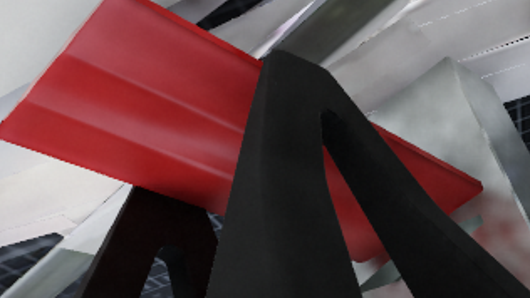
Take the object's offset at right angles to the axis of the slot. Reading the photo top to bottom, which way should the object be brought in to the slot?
Toward the bottom

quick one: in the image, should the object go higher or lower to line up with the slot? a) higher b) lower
b

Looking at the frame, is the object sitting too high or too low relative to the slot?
Too high

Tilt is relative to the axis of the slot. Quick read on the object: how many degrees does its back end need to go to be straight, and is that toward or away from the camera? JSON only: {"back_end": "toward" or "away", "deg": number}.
{"back_end": "toward", "deg": 5}

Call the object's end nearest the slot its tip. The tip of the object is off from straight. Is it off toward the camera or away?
toward

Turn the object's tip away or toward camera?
away

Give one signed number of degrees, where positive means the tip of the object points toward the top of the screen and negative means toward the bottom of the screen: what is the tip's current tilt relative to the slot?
-5
